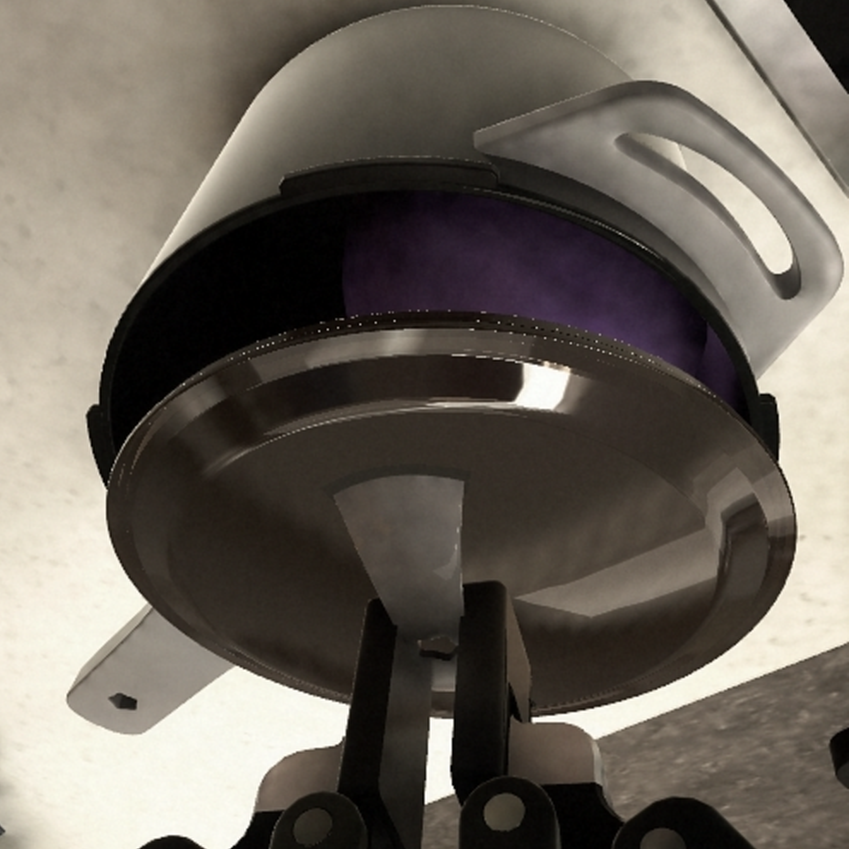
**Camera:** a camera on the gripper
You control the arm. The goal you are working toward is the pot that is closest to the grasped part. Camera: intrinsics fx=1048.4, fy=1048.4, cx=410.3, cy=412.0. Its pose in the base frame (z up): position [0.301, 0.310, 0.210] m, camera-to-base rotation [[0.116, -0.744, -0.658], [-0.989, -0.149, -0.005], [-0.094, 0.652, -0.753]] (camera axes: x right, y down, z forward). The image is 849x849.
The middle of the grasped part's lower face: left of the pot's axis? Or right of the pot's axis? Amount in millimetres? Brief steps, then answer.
Leading end at (446, 543), pot at (424, 474)
Gap along the axis ≈ 8.9 mm
Pushed straight on, it lands at (449, 505)
Its miss has a component of 28.1 px right
Scale that way ≈ 5.73 px/mm
Offset = 28.1 / 5.73 = 4.9 mm
Answer: Right, 4.9 mm

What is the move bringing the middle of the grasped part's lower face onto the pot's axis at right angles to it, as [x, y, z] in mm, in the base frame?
[6.6, 5.3, 0.0]

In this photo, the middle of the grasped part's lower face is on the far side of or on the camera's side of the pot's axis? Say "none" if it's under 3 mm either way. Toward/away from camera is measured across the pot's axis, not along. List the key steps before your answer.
Leading end at (446, 543), pot at (424, 474)
Gap along the axis ≈ 8.9 mm
Pushed straight on, it lands at (449, 505)
Its miss has a component of 27.8 px away from the camera
Scale that way ≈ 4.05 px/mm
Offset = 27.8 / 4.05 = 6.9 mm
Answer: Far side

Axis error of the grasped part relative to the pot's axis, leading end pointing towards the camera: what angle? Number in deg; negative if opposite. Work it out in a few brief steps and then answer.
If it were straight, the grasped part would be seen about 48° from end-on
It's seen about 55° from end-on
Its rear end leans 55 - 48 = 7° away from the camera, so its leading end points towards the camera
Answer: +7

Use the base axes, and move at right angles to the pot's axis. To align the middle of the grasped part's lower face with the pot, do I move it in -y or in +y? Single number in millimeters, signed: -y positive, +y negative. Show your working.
Move right ≈ -4.9 mm, along [0.06, -1.00, 0.00]
Move away from the camera ≈ -6.9 mm, along [-1.00, -0.06, 0.00]
y: -4.9 × -1.0 + -6.9 × -0.06 = 5.3 mm
Answer: -5.3

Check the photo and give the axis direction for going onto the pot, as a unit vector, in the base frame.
[0.00, 0.00, -1.00]

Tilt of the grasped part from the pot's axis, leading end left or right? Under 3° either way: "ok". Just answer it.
ok
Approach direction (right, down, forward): [0.09, -0.65, 0.75]
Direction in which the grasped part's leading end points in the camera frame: [0.06, -0.74, 0.67]
